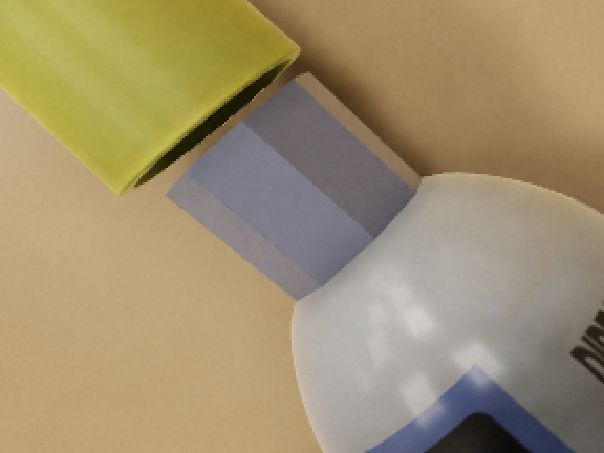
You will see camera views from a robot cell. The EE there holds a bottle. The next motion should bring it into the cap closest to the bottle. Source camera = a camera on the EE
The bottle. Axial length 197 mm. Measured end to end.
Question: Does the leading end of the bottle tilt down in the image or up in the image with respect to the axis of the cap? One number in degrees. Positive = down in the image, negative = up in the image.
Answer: 1
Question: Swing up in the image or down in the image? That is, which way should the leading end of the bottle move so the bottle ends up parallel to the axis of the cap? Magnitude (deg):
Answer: 1° up
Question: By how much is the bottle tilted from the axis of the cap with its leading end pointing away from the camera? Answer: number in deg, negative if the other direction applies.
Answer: 1
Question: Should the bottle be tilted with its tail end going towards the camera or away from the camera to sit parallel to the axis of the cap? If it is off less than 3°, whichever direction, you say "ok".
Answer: ok
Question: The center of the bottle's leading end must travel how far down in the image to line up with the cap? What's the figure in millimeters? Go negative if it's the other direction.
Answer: 1.4
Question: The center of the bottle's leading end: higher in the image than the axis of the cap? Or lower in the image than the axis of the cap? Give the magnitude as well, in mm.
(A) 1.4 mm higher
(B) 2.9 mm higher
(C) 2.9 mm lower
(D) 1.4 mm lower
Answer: A
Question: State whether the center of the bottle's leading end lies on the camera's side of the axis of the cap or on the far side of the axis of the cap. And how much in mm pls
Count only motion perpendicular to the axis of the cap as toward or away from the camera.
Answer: Unclear from this view: probably between 2.0 mm to the camera's side and 16.0 mm to the far side. A closer look or another angle would help.
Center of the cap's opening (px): [215, 121]
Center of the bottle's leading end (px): [239, 130]
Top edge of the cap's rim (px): [292, 58]
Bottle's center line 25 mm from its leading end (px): [364, 240]
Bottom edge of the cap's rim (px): [133, 188]
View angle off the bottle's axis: 87°
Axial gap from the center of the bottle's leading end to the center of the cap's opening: 3.1 mm
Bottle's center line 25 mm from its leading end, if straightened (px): [362, 242]
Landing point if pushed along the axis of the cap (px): [223, 115]
